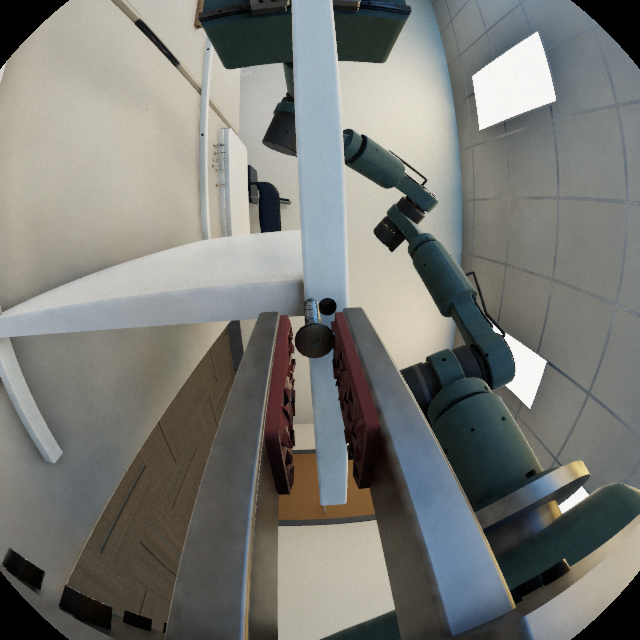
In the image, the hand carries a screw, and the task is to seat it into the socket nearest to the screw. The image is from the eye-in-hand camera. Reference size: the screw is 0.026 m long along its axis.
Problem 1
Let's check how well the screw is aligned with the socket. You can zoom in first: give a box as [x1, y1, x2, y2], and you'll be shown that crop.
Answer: [260, 260, 360, 360]
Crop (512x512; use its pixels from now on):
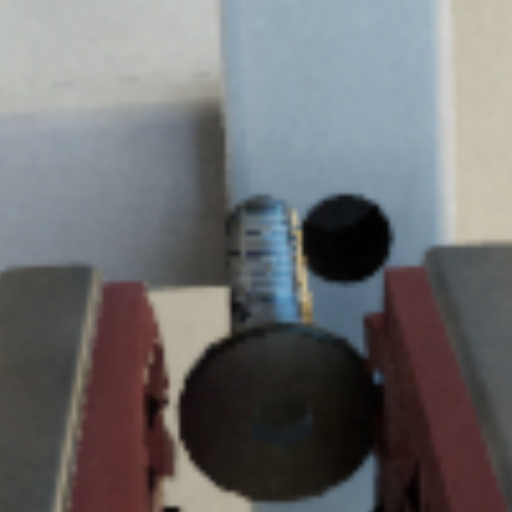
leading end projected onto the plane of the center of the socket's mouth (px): (261, 219)
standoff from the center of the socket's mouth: 1.6 mm
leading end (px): (261, 226)
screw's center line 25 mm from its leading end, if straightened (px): (268, 376)
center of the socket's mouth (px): (345, 239)
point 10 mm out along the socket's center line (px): (356, 290)
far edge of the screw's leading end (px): (266, 259)
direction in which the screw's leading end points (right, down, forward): [-0.06, -0.42, 0.90]

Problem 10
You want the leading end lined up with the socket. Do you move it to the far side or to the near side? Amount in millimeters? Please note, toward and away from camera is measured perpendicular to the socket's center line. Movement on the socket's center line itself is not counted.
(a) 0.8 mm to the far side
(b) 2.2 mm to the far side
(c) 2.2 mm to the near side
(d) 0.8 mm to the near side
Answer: b

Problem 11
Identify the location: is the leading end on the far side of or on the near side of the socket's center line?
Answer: near side
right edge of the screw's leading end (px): (297, 221)

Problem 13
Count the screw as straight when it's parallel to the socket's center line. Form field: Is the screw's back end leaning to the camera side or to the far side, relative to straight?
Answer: The back end leans 5° to the far side.
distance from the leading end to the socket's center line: 5.8 mm
